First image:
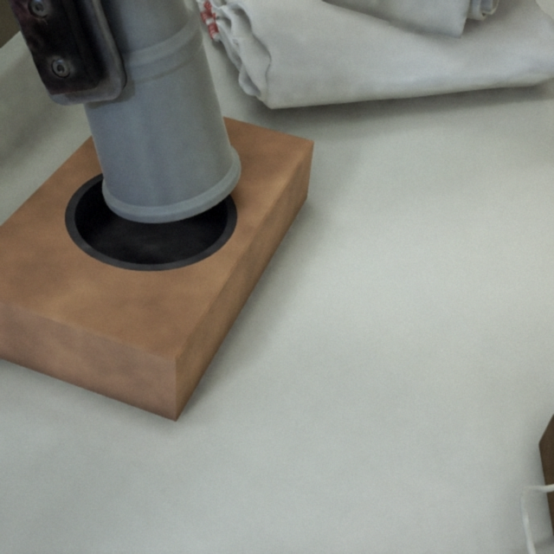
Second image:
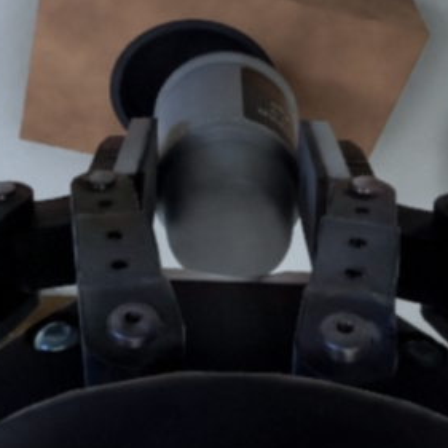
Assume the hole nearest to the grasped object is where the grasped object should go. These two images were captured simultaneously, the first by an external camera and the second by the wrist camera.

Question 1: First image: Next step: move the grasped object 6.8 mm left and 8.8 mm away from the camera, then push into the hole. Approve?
Not yet. That move goes the wrong way. Swing the grasped object's rear end 13° right and 3° toward the camera, pivoting on its leading end. Shift the grasped object 6.8 mm left and 8.8 mm toward the camera. Then push it straight in.
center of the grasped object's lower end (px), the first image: (173, 180)
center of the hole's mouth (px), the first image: (152, 213)
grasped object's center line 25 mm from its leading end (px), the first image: (154, 113)
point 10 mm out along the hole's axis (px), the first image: (151, 188)
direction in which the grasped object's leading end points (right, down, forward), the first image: [0.15, 0.74, 0.66]
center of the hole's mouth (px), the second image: (194, 94)
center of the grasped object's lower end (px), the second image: (225, 118)
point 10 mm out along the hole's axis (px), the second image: (193, 112)
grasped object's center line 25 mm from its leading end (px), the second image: (226, 151)
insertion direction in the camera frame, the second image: [0.04, -0.57, 0.82]
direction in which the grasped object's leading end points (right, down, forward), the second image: [0.04, -0.37, 0.93]
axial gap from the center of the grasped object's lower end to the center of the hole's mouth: 6.1 mm
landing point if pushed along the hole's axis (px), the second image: (225, 107)
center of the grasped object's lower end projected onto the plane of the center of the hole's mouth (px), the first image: (173, 196)

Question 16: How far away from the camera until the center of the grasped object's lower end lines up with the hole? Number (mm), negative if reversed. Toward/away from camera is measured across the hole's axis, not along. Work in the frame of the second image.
-4.6
